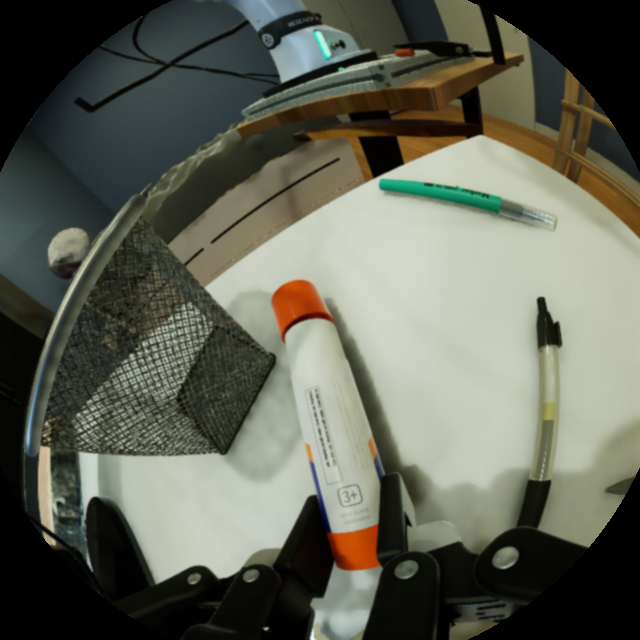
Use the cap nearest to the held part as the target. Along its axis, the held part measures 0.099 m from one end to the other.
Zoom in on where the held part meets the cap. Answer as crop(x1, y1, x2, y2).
crop(210, 220, 500, 510)
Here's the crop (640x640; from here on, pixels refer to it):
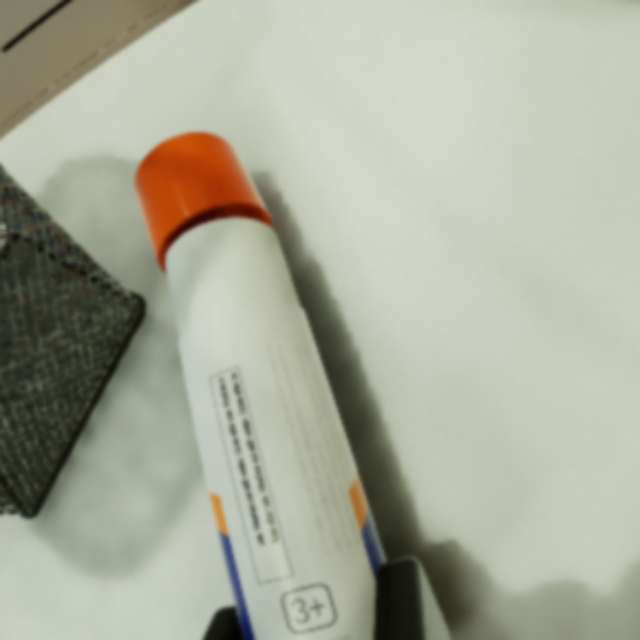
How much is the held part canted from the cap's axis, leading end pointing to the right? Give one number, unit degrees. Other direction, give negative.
7.2
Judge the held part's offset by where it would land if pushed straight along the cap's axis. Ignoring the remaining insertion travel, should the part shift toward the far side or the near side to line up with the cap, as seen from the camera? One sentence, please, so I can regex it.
It should shift toward the far side.
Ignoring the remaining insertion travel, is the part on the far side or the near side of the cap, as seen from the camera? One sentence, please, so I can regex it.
It is on the near side.
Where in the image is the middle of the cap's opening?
(216, 245)
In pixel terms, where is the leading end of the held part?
(222, 255)
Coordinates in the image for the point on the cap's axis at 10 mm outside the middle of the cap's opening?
(231, 281)
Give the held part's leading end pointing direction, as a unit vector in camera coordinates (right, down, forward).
[-0.23, -0.76, 0.61]
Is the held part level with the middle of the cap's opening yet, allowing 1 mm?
No
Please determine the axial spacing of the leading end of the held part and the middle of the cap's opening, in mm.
5 mm
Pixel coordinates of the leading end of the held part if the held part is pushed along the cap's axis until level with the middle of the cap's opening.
(215, 238)
